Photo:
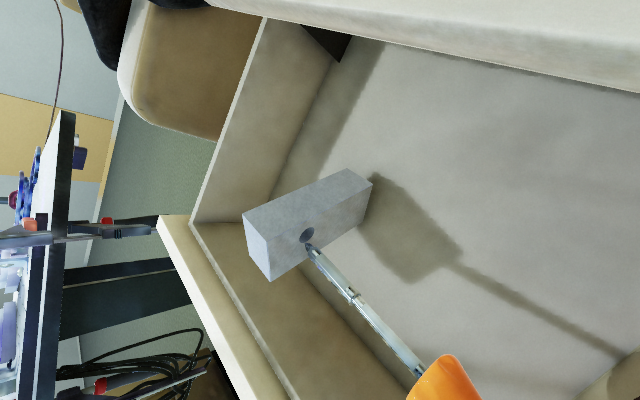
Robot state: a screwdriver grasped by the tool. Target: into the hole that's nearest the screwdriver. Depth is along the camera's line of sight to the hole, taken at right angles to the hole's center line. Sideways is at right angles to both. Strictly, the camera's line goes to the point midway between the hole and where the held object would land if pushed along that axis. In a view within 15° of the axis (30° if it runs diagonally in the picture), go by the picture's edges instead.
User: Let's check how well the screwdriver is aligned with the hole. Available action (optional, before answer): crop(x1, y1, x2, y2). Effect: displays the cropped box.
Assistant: crop(260, 190, 360, 290)
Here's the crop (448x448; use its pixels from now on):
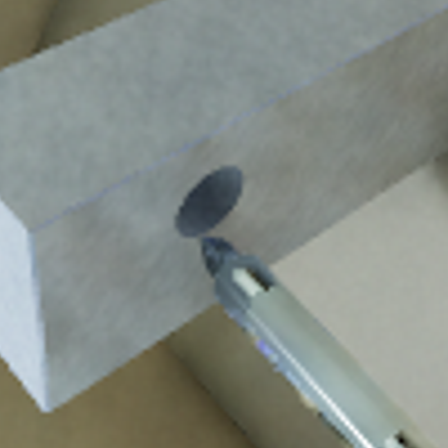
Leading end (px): (201, 238)
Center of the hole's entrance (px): (210, 202)
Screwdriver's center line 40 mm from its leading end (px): (345, 398)
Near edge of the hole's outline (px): (194, 186)
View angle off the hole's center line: 60°
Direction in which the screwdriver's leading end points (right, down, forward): [-0.55, -0.43, 0.72]
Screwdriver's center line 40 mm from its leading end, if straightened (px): (371, 405)
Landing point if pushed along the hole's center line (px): (191, 228)

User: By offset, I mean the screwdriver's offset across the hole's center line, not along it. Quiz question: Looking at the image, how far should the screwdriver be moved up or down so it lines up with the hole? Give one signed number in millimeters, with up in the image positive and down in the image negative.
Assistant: +5.3 mm

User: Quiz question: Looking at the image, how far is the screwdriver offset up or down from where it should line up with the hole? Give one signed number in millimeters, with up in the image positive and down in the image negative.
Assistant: -5.3 mm

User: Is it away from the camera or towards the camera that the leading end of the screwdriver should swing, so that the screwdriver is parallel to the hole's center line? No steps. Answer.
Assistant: Towards

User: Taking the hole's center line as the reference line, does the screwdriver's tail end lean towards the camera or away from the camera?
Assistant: Towards
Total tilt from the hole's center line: 13°
